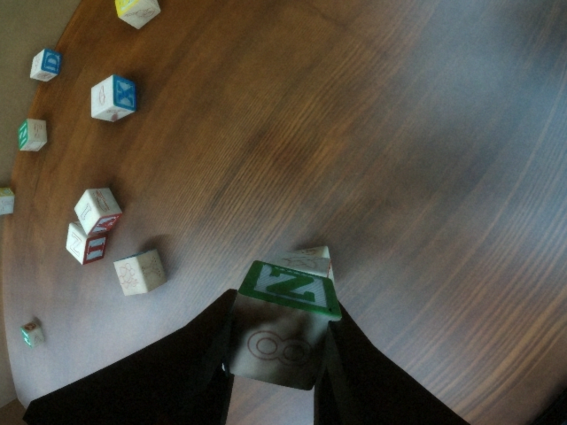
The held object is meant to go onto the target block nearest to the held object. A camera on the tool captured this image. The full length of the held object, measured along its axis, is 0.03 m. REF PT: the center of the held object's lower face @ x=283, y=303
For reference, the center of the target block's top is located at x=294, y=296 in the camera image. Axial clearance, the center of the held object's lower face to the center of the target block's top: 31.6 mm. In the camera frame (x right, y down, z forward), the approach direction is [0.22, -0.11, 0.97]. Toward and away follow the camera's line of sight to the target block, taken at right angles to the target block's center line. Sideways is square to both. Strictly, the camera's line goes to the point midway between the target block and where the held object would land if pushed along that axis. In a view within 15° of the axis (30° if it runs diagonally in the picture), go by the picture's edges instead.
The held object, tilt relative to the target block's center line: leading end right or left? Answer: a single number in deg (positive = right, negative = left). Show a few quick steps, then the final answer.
Leading end at x=283, y=303
30 mm back along its center line: x=277, y=347
If it were straight, that would be at x=261, y=343
The difference has a component of 16.3 px right
At about 3.39 px/mm, that's 16.3 / 3.39 = 4.8 mm
Its rear end leans asin(4.8 / 30) = 9° that way, so its leading end points left
=> -9
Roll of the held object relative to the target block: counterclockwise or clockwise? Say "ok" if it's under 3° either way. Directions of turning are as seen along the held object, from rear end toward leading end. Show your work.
Across its leading end, its midline runs from x=246, y=293 to x=320, y=312
Matched to the target block, that would run from x=245, y=299 to x=322, y=307
So it's rolled about 9° clockwise
=> clockwise
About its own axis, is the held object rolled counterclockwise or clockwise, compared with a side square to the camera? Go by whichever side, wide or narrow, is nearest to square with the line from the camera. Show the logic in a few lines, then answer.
Across its leading end, its midline runs from x=246, y=293 to x=320, y=312
Square to the camera, that would run from x=245, y=298 to x=322, y=308
So it's rolled about 7° clockwise
=> clockwise
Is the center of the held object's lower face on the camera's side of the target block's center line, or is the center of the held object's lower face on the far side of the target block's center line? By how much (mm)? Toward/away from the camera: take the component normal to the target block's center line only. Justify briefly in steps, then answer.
Leading end at x=283, y=303, target block at x=294, y=296
Gap along the axis ≈ 31.6 mm
Pushed straight on, it lands at x=297, y=277
Its miss has a component of 18.6 px towards the camera
Scale that way ≈ 1.82 px/mm
Offset = 18.6 / 1.82 = 10.2 mm
=> camera's side, 10.2 mm
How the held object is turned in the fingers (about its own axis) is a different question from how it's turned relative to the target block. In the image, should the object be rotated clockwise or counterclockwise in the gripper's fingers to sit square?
counterclockwise
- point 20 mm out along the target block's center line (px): x=285, y=313
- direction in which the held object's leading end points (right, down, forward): [0.06, -0.14, 0.99]
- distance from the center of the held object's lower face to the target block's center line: 10.6 mm
